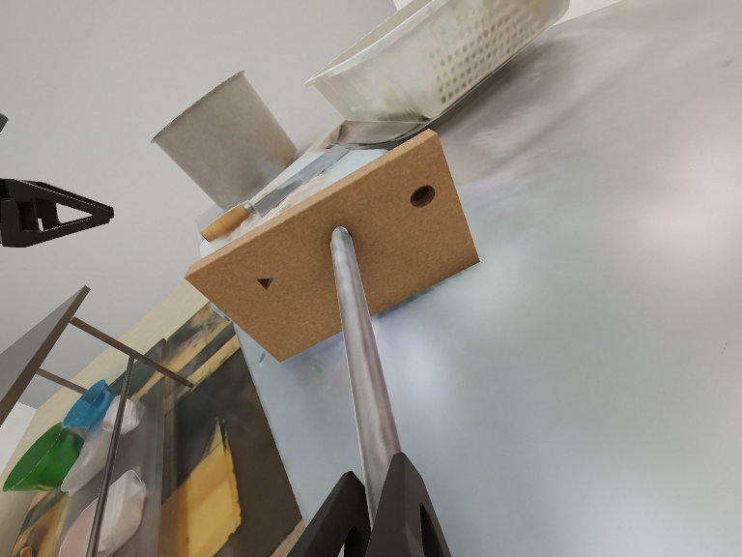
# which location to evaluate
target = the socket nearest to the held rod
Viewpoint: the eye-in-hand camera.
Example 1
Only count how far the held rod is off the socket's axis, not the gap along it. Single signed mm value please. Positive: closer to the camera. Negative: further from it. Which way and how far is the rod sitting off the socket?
10.4

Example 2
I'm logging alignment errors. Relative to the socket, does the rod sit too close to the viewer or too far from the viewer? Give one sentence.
It sits too close to the viewer.

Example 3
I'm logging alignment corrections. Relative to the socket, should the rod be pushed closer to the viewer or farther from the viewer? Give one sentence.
It should be pushed farther from the viewer.

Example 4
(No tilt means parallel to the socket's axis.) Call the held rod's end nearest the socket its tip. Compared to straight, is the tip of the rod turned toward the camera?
Yes
